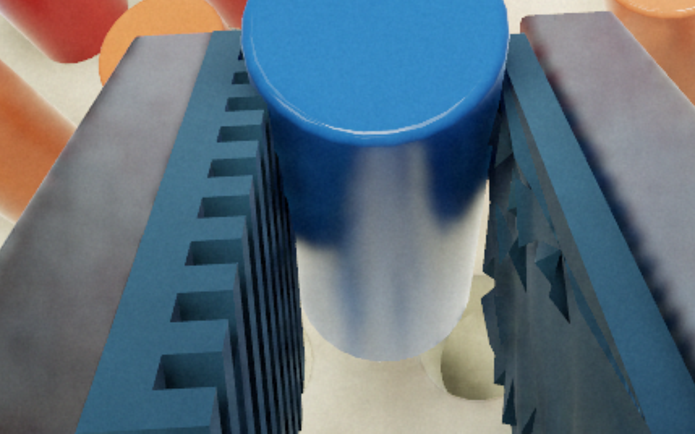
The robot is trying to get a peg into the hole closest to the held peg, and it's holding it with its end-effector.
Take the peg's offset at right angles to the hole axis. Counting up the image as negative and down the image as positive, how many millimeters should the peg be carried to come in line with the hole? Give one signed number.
-4.6 mm

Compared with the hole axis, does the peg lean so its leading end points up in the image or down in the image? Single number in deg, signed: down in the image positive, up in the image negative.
1.0

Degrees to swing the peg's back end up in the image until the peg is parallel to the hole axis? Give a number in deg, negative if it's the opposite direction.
-1.0

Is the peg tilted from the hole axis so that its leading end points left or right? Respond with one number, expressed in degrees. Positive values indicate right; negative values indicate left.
-14.3

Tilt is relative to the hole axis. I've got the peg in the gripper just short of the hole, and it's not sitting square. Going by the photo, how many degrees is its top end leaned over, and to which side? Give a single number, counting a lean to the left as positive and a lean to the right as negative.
-14.3°
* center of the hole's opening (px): [478, 336]
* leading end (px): [384, 279]
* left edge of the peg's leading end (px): [298, 279]
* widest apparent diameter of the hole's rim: 127 px
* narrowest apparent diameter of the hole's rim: 121 px

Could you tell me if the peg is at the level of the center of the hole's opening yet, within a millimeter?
no
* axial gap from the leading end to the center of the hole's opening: 34.4 mm
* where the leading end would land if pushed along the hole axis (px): [466, 378]
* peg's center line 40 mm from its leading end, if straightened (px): [192, 48]
